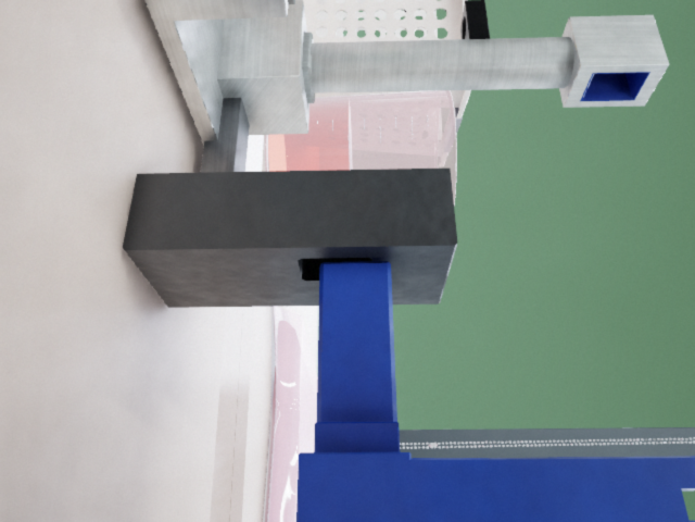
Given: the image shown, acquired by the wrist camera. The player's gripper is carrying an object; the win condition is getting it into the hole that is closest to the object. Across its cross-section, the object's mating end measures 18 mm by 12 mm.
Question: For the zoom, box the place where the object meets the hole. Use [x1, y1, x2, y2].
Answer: [150, 142, 530, 522]
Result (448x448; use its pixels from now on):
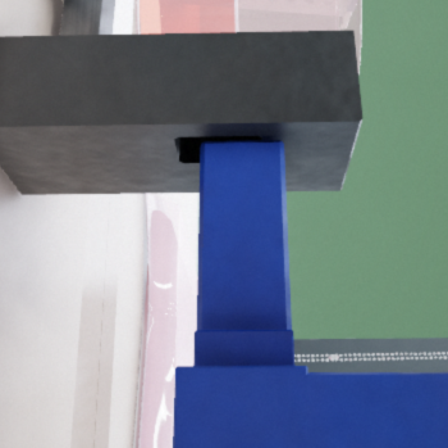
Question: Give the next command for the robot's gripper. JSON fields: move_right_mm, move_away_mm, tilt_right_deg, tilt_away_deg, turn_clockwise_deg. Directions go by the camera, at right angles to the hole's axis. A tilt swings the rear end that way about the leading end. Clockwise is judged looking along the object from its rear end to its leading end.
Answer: {"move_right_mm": -5.1, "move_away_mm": 1.8, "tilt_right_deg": 0, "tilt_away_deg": 0, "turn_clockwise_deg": 0}
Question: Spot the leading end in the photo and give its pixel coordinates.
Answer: (242, 151)
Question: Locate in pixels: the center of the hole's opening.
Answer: (219, 150)
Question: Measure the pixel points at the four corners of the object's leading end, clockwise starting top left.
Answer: (200, 139), (284, 137), (282, 162), (203, 163)
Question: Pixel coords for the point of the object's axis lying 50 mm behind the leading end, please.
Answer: (245, 389)
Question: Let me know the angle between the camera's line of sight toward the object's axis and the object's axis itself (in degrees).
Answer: 64°
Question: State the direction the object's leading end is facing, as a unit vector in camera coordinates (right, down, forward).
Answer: [0.00, -0.89, 0.46]
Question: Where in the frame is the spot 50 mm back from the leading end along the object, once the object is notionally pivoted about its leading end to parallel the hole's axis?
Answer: (245, 389)
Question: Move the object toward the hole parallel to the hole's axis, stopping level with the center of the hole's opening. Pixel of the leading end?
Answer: (242, 146)
